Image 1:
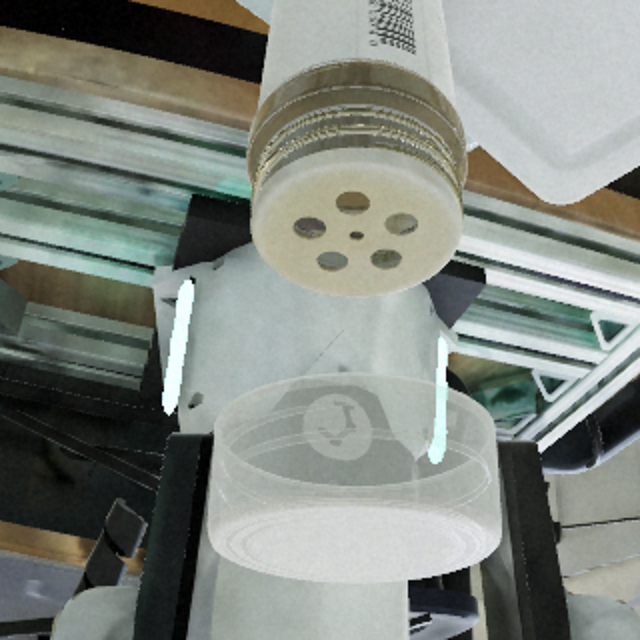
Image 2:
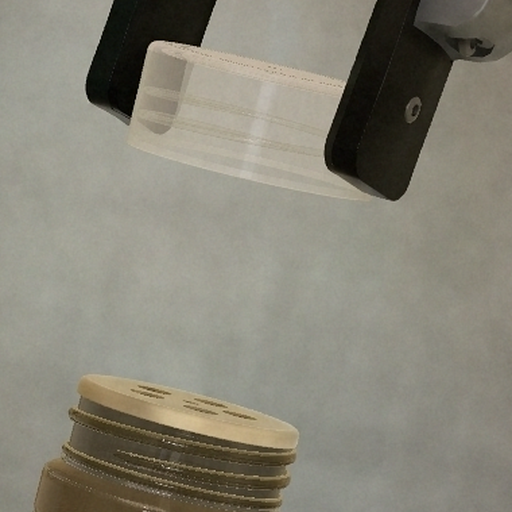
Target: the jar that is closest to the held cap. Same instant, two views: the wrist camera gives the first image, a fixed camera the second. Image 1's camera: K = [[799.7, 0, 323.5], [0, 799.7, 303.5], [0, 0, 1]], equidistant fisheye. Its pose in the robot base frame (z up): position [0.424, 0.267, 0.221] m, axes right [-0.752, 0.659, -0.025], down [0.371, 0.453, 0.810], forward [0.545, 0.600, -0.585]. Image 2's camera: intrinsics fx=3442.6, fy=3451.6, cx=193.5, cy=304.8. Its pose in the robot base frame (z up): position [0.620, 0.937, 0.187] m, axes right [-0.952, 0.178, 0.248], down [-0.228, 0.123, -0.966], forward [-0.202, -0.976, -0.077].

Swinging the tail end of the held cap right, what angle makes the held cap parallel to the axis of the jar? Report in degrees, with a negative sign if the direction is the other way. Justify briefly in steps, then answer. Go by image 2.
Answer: Leading end at (248, 170)
10 mm back along its center line: (262, 114)
If it were straight, that would be at (263, 114)
The difference has a component of 1.3 px left
At about 5.79 px/mm, that's 1.3 / 5.79 = 0.2 mm
Its tail end leans asin(0.2 / 10) = 1° that way, so its leading end points right
=> 1
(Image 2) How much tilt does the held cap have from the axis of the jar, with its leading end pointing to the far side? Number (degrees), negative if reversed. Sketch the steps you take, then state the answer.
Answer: If it were straight, the held cap would be seen about 88° from end-on
It's seen about 86° from end-on
Its tail end leans 88 - 86 = 2° to the near side, so its leading end points to the far side
=> 2
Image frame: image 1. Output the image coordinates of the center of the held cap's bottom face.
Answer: (354, 438)
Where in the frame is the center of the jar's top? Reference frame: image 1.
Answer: (356, 236)
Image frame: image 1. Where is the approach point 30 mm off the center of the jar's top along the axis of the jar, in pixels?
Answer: (356, 376)
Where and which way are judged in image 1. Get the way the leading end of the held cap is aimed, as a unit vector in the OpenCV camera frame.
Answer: [0.03, -0.84, 0.55]
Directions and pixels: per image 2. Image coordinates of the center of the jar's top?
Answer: (191, 401)
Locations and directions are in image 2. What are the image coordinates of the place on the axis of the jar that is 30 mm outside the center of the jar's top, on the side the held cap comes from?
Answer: (233, 234)
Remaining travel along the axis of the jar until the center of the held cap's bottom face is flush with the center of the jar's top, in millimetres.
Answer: 41.3 mm
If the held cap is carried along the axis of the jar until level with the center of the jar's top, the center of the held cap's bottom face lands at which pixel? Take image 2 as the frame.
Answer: (189, 401)
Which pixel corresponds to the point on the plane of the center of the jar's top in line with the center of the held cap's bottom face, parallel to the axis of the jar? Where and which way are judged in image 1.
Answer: (355, 236)
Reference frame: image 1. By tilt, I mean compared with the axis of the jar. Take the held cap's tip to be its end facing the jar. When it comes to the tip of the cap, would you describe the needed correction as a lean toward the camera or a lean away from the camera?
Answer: Away
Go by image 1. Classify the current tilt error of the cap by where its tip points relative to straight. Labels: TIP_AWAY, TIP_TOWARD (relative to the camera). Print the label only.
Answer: TIP_TOWARD
